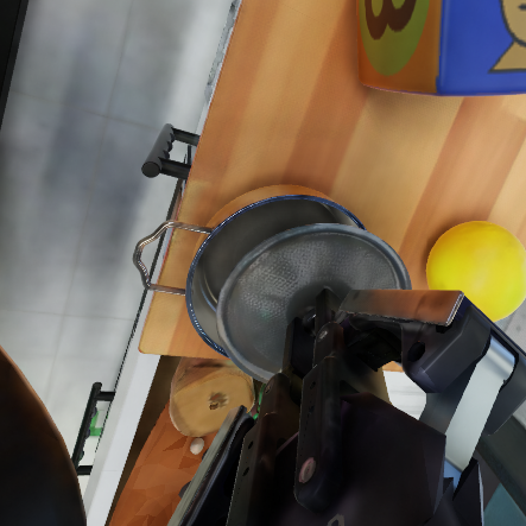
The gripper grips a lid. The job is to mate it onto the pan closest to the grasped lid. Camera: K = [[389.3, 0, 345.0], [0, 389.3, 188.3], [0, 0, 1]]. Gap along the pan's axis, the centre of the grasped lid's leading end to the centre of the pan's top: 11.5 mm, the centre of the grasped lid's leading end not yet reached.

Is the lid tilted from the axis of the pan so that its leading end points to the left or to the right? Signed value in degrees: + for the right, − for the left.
+8
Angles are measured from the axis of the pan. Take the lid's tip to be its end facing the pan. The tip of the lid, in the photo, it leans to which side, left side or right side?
right
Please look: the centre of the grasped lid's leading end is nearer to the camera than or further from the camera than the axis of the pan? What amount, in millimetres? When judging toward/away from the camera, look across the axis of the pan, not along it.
further, 13.1 mm
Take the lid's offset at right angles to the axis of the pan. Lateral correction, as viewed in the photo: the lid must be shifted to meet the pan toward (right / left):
Left
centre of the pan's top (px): [289, 286]
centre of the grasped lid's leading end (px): [318, 310]
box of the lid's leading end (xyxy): [217, 222, 410, 385]
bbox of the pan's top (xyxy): [184, 194, 376, 366]
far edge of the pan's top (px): [319, 353]
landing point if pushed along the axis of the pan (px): [312, 297]
